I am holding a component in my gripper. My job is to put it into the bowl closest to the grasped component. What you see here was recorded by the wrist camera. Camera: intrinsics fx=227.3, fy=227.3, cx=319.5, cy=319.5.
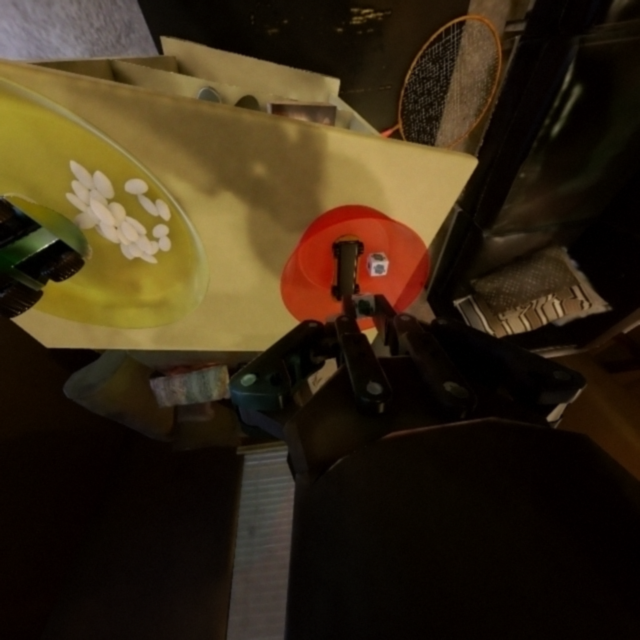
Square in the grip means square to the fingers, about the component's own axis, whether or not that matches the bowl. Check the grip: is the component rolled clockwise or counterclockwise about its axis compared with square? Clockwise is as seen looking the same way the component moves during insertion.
Counterclockwise
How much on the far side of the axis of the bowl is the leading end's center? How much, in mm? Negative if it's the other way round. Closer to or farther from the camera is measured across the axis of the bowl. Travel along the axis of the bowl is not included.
0
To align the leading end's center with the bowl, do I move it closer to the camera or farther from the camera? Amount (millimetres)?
0 mm
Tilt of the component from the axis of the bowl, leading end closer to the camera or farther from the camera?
Farther
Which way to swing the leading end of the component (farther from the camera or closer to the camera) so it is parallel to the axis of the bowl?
Closer
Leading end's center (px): (359, 303)
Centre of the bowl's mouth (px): (354, 288)
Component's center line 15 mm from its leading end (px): (363, 307)
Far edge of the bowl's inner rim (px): (366, 328)
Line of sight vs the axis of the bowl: 44°
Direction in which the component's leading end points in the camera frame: [-0.01, -0.23, 0.97]
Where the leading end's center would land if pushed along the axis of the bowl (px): (355, 288)
